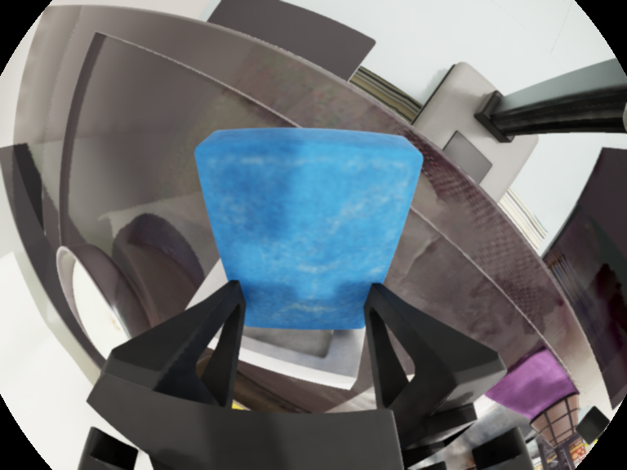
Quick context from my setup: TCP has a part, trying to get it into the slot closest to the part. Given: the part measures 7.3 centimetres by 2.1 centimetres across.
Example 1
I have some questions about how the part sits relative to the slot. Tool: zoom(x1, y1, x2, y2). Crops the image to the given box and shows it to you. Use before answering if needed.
zoom(130, 80, 480, 430)
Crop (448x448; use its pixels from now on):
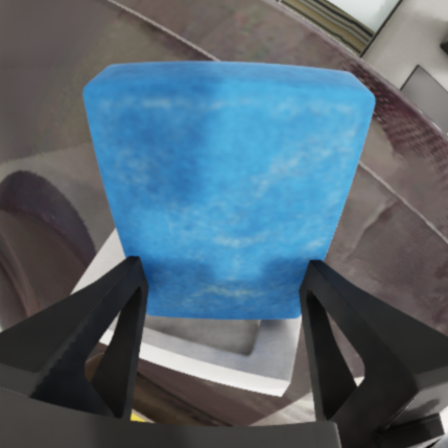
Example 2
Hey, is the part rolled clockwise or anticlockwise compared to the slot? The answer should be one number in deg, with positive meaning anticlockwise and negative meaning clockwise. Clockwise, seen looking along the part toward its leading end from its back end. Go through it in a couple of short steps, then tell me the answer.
Across its leading end, its midline runs from (149, 298) to (297, 301)
Matched to the slot, that would run from (154, 283) to (297, 318)
So it's rolled about 15° anticlockwise
=> 15
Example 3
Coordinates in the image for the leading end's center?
(223, 302)
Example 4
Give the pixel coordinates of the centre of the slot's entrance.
(180, 314)
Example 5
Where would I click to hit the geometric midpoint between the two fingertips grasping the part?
(224, 263)
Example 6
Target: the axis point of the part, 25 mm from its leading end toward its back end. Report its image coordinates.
(224, 272)
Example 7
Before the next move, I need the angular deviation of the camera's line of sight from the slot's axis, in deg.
29°
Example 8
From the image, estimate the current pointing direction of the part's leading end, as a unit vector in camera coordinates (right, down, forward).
[-0.04, 0.76, 0.65]
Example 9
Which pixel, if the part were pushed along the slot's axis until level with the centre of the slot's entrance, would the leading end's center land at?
(223, 309)
